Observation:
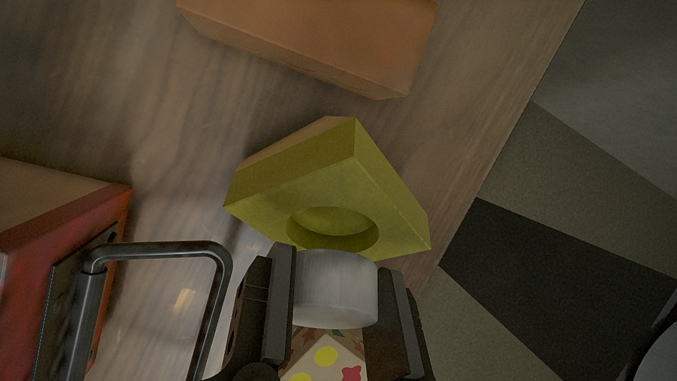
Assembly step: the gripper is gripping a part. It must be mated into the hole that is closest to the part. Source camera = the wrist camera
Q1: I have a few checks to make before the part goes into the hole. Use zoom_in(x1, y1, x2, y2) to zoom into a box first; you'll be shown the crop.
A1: zoom_in(220, 131, 470, 381)
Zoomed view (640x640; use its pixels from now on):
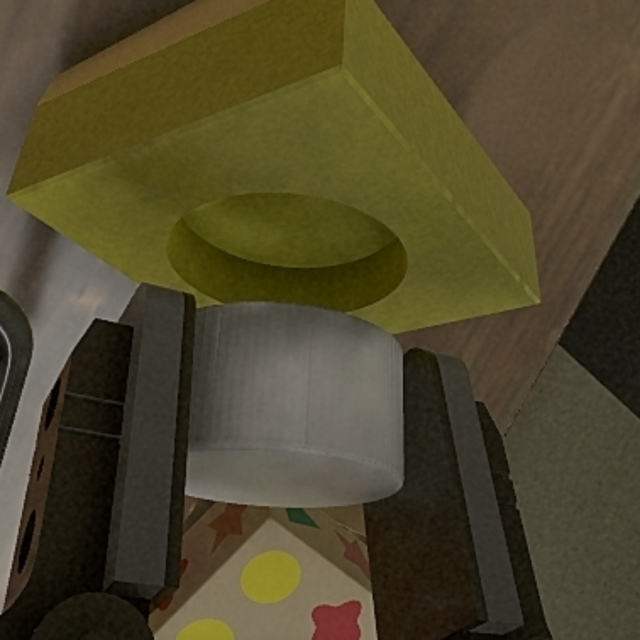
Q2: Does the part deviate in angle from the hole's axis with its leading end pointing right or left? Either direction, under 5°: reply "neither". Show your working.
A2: Leading end at (277, 350)
10 mm back along its center line: (272, 418)
If it were straight, that would be at (271, 417)
The difference has a component of 1.4 px right
At about 7.09 px/mm, that's 1.4 / 7.09 = 0.2 mm
Its tail end leans asin(0.2 / 10) = 1° that way, so its leading end points left
=> neither
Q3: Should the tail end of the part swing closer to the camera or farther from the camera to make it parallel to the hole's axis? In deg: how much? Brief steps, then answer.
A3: If it were straight, the part would be seen about 66° from end-on
It's seen about 70° from end-on
Its tail end leans 70 - 66 = 4° farther from the camera, so its leading end points closer to the camera
=> Closer, 4°
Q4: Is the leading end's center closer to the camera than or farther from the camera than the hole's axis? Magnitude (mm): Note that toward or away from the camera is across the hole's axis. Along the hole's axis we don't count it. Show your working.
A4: Leading end at (277, 350), hole at (286, 261)
Gap along the axis ≈ 22.6 mm
Pushed straight in, it lands at (289, 221)
Its miss has a component of 40.0 px closer to the camera
Scale that way ≈ 3.06 px/mm
Offset = 40.0 / 3.06 = 13.1 mm
=> Closer, 13.1 mm
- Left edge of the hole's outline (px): (166, 251)
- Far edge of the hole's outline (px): (281, 316)
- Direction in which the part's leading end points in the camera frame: [0.05, -0.84, 0.55]
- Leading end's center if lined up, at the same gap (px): (275, 384)
